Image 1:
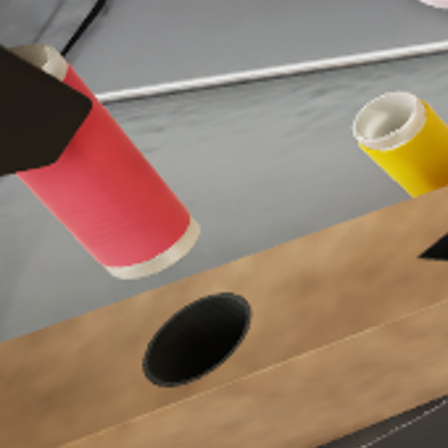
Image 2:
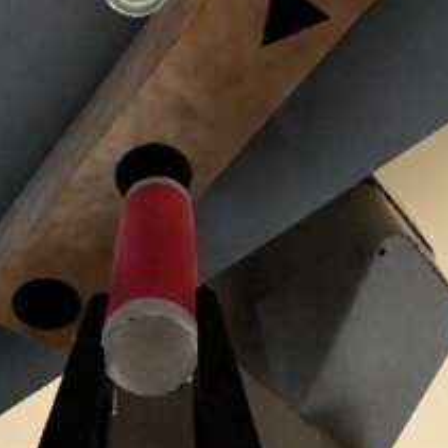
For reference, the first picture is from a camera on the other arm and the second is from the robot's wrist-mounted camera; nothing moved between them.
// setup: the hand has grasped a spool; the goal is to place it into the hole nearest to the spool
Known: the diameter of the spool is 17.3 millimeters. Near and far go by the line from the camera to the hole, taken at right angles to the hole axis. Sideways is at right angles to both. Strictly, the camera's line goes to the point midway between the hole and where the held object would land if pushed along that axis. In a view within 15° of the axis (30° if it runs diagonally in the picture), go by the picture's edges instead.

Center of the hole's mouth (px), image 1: (198, 338)
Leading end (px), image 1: (156, 248)
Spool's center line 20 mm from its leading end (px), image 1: (107, 193)
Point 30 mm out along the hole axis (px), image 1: (109, 287)
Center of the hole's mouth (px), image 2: (153, 176)
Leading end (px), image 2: (157, 206)
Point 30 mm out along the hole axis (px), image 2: (157, 239)
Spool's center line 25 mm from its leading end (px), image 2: (155, 257)
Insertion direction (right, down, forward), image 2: [-0.05, -0.48, 0.88]
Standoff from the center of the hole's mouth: 30.4 mm
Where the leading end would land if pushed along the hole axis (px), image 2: (153, 146)
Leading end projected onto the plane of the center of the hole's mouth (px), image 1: (239, 302)
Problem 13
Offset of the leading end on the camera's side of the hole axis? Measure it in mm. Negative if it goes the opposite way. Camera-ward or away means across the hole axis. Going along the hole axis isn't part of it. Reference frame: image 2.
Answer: 10.4
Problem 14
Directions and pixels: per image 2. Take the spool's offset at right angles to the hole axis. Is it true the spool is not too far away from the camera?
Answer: Yes
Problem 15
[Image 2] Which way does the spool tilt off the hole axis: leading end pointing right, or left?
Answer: Right
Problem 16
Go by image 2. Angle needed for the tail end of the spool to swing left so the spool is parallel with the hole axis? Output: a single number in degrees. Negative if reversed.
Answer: -3
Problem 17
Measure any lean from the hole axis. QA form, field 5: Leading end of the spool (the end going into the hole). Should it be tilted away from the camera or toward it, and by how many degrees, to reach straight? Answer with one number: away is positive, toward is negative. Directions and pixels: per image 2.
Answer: -10°
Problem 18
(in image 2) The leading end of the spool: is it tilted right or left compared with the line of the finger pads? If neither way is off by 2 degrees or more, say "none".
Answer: none
